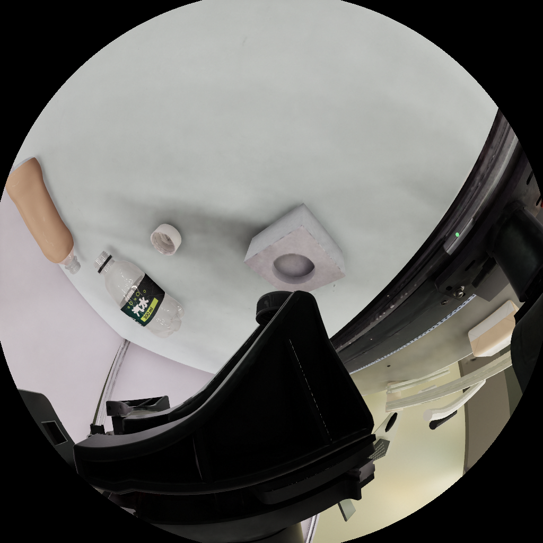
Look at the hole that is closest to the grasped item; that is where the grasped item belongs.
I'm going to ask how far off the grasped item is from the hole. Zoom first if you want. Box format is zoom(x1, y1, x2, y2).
zoom(220, 220, 330, 330)
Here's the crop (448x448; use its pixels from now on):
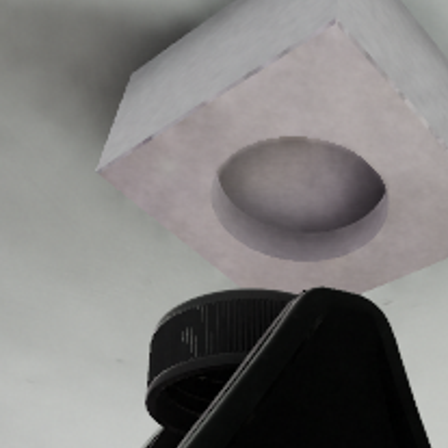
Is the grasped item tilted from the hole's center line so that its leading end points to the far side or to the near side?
Near side
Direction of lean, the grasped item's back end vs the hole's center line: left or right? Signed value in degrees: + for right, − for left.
8
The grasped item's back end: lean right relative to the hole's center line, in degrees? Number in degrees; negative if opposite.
8
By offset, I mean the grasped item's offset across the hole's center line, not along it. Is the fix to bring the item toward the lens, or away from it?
Away from the lens, 2 mm.
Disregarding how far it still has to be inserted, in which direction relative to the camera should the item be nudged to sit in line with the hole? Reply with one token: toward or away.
away
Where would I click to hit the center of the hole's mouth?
x=299, y=204
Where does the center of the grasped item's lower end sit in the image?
x=248, y=333
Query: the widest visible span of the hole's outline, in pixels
178
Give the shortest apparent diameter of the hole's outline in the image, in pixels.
123
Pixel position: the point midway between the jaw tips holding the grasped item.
x=223, y=357
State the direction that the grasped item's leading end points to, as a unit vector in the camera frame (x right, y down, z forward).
[0.01, -0.79, 0.61]
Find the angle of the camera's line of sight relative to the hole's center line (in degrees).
46
